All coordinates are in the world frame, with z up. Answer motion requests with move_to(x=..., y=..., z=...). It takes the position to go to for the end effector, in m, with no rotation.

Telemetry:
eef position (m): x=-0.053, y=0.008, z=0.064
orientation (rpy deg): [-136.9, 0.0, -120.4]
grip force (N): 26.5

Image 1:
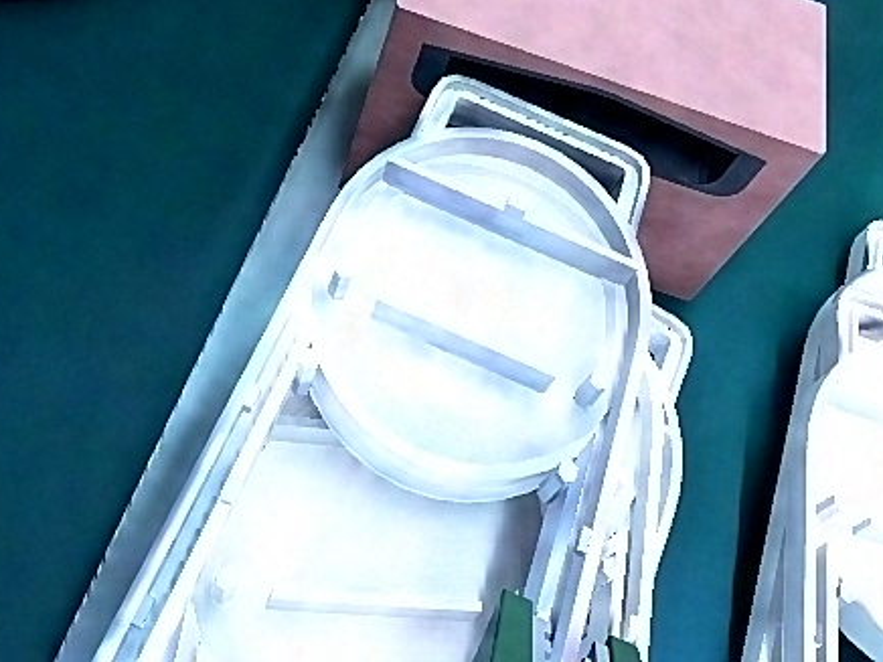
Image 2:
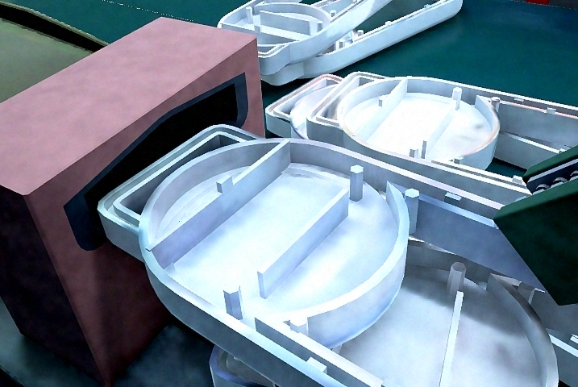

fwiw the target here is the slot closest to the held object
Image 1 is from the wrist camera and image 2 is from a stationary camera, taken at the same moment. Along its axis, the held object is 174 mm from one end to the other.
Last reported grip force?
26.5 N
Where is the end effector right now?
x=-0.053, y=0.008, z=0.064
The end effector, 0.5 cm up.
move_to(x=-0.053, y=0.008, z=0.069)
